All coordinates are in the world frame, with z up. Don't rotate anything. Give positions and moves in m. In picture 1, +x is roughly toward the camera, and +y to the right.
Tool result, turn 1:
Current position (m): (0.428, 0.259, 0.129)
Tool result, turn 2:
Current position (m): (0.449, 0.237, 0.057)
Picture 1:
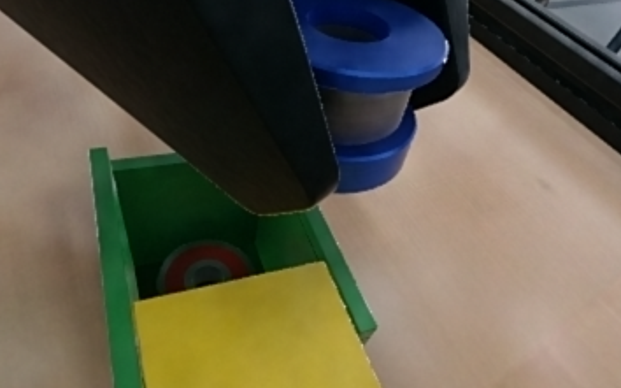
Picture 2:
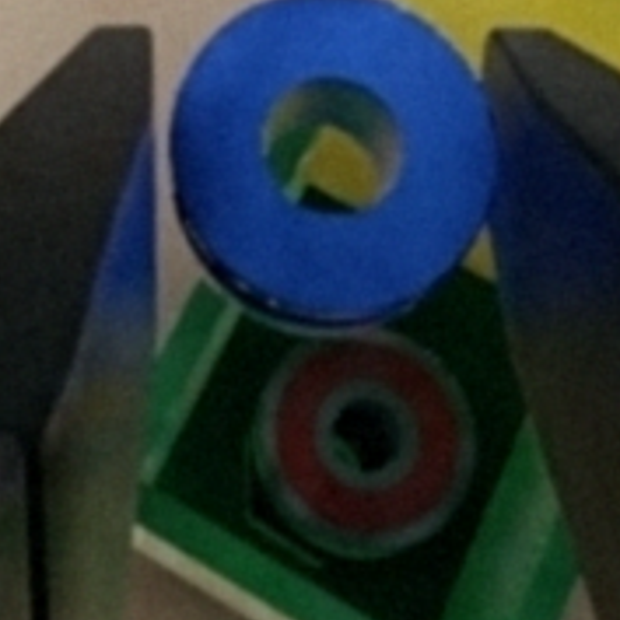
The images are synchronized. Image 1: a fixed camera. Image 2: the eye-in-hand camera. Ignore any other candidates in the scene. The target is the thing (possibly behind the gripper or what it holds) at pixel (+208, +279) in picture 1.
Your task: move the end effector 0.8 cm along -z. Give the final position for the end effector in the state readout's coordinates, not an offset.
(0.449, 0.237, 0.049)
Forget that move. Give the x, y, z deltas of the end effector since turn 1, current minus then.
(0.021, -0.022, -0.072)
